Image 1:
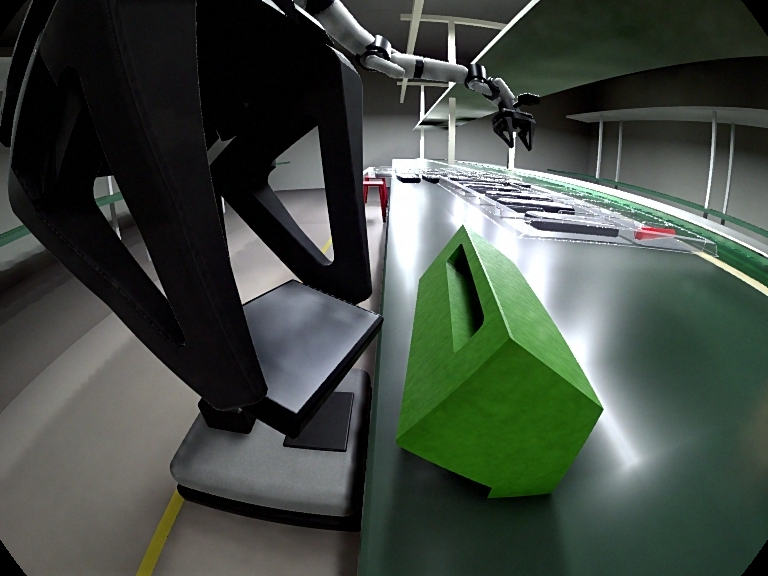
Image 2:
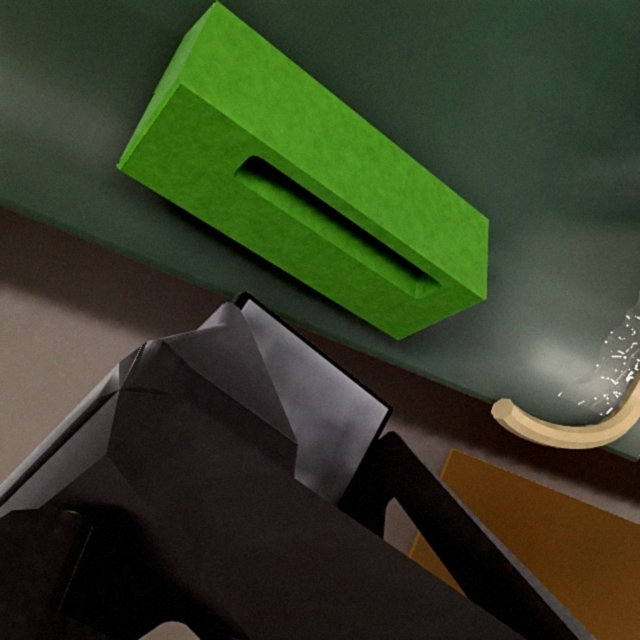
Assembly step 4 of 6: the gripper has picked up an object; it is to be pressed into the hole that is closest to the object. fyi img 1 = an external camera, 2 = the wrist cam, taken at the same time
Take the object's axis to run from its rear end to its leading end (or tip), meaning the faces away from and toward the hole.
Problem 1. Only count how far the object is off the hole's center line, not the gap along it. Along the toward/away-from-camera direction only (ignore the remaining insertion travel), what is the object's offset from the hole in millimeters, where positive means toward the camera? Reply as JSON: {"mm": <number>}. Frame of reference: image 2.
{"mm": -32}
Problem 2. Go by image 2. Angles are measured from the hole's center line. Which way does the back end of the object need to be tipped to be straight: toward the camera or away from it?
The back end needs to be tipped toward the camera.
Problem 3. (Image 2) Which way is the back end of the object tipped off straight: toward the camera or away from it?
The back end is tipped away from the camera.
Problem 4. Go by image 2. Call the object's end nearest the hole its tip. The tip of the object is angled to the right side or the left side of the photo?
It is angled to the right side.
